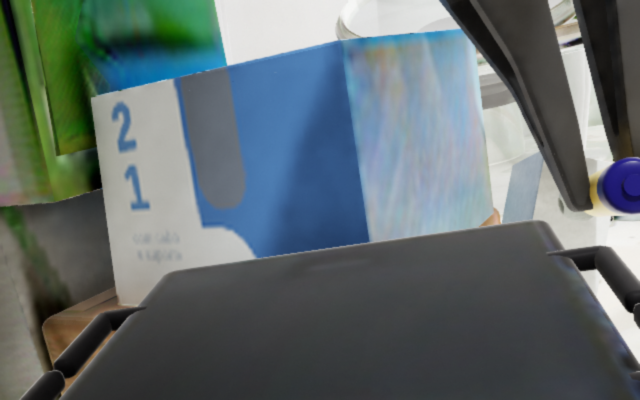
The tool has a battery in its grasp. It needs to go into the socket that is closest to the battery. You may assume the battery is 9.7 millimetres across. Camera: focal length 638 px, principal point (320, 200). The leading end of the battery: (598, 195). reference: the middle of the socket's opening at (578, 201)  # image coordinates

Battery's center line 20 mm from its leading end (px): (613, 191)
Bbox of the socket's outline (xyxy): [558, 181, 599, 222]
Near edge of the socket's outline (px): (558, 206)
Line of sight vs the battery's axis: 8 degrees
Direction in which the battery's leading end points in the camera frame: [0.28, 0.03, 0.96]

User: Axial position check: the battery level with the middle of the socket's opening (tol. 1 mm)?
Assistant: No
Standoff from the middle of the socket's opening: 19.9 mm
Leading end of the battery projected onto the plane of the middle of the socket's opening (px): (566, 203)

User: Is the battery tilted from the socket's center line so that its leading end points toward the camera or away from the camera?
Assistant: Away

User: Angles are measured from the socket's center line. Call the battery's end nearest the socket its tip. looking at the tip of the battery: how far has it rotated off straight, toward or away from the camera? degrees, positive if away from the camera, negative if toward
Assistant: +15°

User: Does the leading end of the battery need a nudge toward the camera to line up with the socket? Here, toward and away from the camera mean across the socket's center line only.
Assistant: No

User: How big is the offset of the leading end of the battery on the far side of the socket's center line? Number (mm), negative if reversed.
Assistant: -3.1
